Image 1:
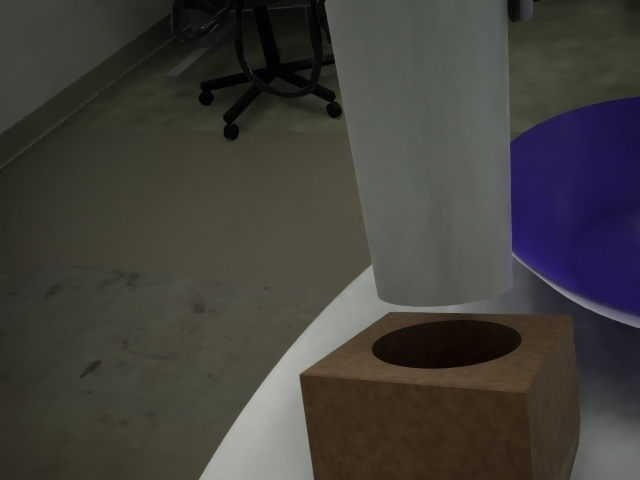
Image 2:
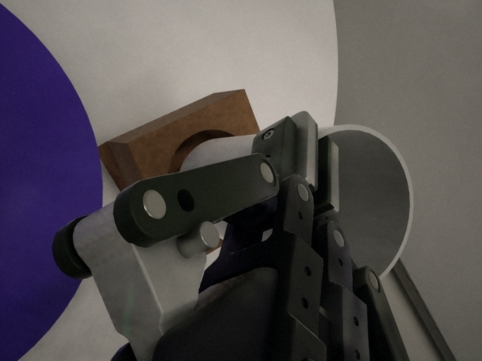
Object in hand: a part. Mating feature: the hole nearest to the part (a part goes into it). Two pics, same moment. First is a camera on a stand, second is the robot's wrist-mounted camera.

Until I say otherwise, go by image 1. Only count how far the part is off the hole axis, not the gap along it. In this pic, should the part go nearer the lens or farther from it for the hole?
Nearer
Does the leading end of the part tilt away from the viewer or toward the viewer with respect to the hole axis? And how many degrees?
0.2° toward
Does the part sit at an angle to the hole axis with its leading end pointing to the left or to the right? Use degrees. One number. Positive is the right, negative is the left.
-0.4
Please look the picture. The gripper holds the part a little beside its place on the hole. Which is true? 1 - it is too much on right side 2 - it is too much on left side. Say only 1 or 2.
1
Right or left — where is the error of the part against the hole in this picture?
Right
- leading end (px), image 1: [443, 288]
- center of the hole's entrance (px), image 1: [445, 341]
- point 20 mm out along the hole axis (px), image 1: [439, 292]
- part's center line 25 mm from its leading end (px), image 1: [437, 225]
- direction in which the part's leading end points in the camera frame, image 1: [0.12, 0.98, 0.14]
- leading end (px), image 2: [220, 184]
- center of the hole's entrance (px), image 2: [213, 177]
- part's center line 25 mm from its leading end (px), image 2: [241, 188]
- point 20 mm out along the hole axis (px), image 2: [227, 180]
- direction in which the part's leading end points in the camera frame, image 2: [-0.46, -0.09, 0.89]
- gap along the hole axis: 20 mm
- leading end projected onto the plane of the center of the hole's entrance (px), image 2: [206, 180]
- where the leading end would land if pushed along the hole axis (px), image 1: [449, 338]
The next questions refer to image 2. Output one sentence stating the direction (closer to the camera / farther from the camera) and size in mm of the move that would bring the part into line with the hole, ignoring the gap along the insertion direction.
Move it 4 mm farther from the camera.
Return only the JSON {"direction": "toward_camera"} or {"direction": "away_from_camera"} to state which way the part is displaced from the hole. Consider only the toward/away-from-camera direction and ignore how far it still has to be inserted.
{"direction": "toward_camera"}
